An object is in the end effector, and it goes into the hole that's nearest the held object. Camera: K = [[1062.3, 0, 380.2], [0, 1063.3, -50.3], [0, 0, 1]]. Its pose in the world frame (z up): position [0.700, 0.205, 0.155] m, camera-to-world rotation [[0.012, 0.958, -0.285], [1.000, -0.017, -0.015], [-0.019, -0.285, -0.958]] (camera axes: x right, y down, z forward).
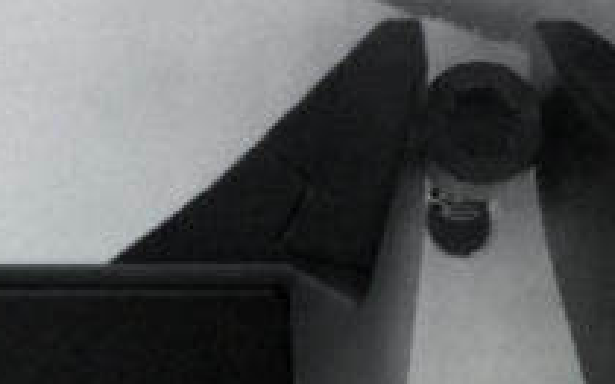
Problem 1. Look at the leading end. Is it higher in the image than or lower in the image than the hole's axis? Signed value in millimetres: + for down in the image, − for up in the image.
-3.4

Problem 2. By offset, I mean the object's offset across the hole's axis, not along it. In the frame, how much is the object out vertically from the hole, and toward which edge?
3.4 mm, toward the top edge

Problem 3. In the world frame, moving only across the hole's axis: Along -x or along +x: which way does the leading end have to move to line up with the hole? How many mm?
+x, 3.4 mm

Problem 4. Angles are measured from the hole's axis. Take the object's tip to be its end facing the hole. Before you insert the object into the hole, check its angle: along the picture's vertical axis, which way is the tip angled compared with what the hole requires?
Down

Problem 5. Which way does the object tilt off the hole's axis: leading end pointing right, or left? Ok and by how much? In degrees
left, 1°

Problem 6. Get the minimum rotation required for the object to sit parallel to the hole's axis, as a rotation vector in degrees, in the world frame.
[1, 9, 0]

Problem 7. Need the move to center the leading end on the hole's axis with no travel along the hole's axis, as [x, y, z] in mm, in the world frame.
[3.4, 0.5, 0.0]
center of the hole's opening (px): (463, 218)
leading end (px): (460, 187)
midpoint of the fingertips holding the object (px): (462, 67)
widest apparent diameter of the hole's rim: 76 px
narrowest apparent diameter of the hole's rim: 72 px
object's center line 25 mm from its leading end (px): (479, 130)
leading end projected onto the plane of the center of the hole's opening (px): (458, 189)
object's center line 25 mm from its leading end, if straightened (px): (474, 168)
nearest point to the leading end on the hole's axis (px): (465, 216)
